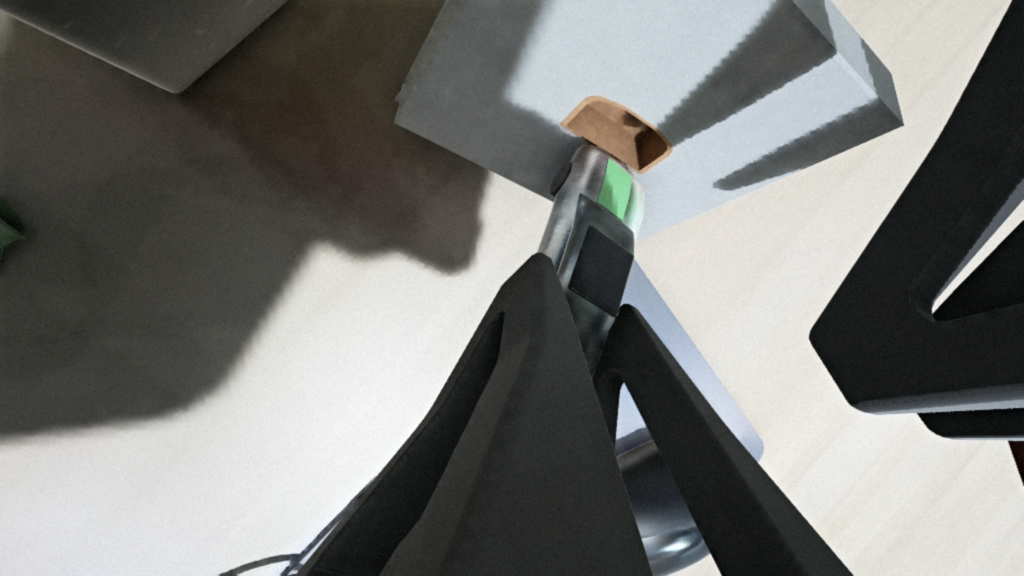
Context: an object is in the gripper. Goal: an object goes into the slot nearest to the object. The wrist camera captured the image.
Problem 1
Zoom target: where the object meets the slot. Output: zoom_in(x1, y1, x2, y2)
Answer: zoom_in(470, 30, 770, 330)
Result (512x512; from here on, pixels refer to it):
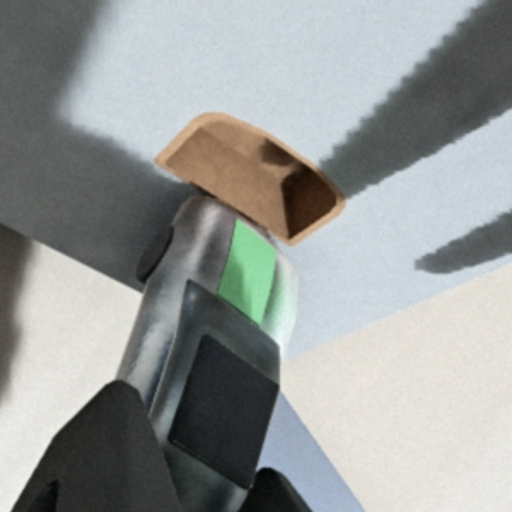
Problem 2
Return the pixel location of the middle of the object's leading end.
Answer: x=244, y=228
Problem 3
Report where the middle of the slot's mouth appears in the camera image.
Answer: x=258, y=180
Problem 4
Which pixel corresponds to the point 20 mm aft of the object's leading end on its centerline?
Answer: x=207, y=337
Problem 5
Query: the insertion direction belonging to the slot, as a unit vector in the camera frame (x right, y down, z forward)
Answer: [0.14, -0.92, 0.37]
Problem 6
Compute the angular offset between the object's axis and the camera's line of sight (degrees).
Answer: 50.3
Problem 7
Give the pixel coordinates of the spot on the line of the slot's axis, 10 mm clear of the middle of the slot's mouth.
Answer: x=255, y=239
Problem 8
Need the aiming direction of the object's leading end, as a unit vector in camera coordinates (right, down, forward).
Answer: [0.34, -0.87, 0.35]
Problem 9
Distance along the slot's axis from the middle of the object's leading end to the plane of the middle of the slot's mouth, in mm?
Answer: 1.4 mm
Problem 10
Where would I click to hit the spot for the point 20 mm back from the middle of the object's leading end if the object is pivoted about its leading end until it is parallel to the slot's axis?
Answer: x=236, y=344
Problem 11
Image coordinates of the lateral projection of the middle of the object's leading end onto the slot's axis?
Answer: x=258, y=188
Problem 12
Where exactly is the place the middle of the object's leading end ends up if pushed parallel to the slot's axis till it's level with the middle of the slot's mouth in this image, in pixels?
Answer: x=244, y=220
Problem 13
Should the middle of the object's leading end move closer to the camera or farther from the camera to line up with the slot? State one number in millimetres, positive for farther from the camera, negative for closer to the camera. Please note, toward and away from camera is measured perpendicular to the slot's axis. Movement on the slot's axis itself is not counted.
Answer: -8.6
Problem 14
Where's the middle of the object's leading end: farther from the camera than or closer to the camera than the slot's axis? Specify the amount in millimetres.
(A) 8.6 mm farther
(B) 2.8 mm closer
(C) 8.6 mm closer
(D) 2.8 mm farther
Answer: A
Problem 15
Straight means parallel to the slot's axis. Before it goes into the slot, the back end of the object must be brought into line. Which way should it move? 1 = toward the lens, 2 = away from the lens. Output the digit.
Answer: 2
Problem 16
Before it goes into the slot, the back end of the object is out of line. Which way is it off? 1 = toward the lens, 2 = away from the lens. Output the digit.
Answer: 1
